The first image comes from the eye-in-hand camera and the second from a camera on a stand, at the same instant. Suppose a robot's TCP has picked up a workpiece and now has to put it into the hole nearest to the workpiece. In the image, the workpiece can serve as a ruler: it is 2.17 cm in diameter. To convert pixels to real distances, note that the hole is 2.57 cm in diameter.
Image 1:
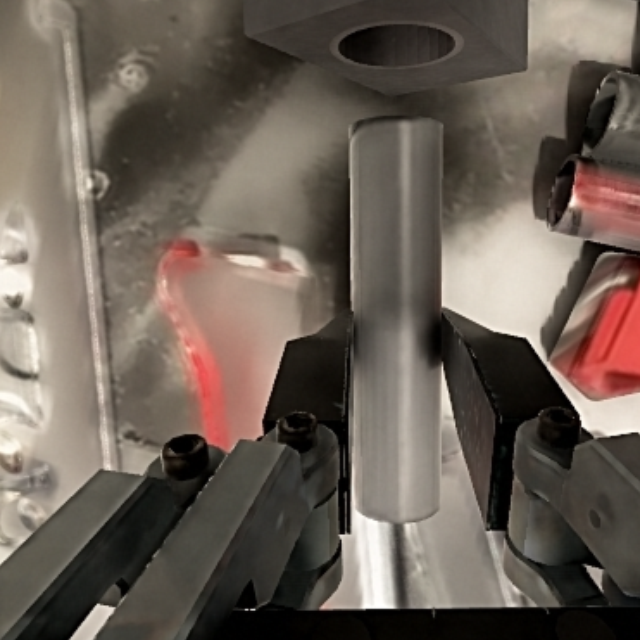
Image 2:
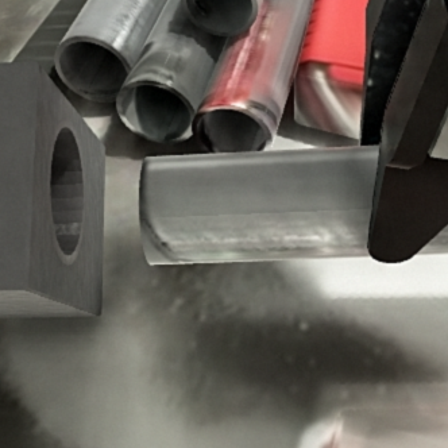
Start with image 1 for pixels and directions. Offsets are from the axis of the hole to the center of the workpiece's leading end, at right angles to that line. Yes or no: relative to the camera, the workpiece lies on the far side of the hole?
Yes
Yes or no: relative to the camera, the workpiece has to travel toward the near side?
Yes
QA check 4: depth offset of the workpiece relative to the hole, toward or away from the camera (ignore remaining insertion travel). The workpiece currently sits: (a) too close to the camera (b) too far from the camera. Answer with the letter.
b
